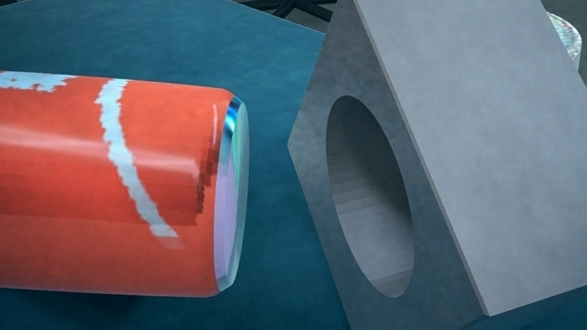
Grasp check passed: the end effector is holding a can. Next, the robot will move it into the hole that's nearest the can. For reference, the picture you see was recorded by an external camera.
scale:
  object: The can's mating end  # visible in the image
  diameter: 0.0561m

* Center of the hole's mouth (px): (364, 196)
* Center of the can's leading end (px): (238, 193)
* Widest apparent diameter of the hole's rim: 208 px
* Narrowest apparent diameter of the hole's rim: 72 px
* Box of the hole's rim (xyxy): [325, 95, 413, 297]
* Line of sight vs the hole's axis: 70°
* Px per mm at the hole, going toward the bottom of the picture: 3.6
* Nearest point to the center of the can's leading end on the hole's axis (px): (245, 227)
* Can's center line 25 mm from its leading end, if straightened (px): (143, 216)
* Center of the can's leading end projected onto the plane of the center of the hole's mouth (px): (357, 164)
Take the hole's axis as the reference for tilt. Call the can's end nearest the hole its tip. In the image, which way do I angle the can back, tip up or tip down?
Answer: Tip up
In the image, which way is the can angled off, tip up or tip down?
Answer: Tip down
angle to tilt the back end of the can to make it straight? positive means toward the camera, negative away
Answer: +17°
